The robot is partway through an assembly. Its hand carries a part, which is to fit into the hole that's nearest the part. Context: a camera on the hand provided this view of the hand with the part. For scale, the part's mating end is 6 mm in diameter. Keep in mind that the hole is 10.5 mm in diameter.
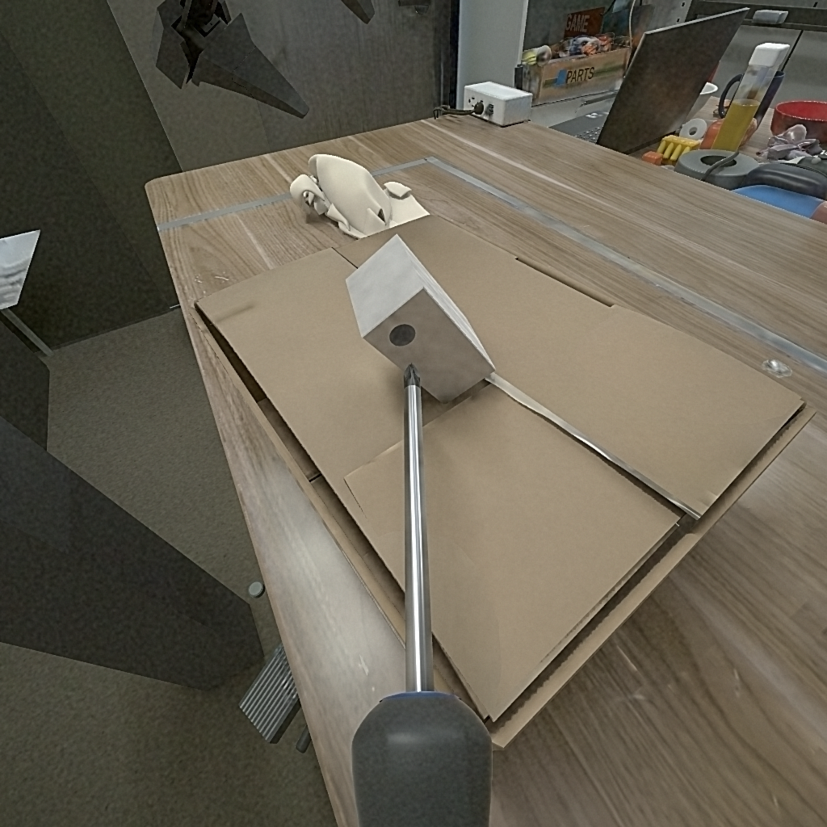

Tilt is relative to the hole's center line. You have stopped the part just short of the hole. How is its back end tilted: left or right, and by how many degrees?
Left, 12.8°

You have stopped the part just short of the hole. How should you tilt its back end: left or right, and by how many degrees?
Right, 12.8°
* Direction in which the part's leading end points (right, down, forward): [-0.02, -0.75, 0.66]
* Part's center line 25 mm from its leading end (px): [412, 414]
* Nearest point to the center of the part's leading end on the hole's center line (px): [410, 357]

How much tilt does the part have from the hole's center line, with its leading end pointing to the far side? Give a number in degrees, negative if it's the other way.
+4.4

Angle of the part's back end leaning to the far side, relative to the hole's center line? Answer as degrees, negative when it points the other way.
-4.4
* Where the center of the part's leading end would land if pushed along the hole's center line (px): [403, 343]

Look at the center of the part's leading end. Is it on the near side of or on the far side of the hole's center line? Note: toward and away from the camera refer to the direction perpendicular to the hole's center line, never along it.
Far side

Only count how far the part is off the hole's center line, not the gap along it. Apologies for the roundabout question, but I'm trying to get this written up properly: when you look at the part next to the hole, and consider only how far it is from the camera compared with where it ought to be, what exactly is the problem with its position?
It's too far from the camera
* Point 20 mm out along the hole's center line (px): [415, 369]
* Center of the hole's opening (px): [402, 335]
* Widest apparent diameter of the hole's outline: 27 px
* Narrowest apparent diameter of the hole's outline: 21 px
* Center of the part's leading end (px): [411, 364]
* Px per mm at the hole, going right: 2.6
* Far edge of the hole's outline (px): [406, 345]
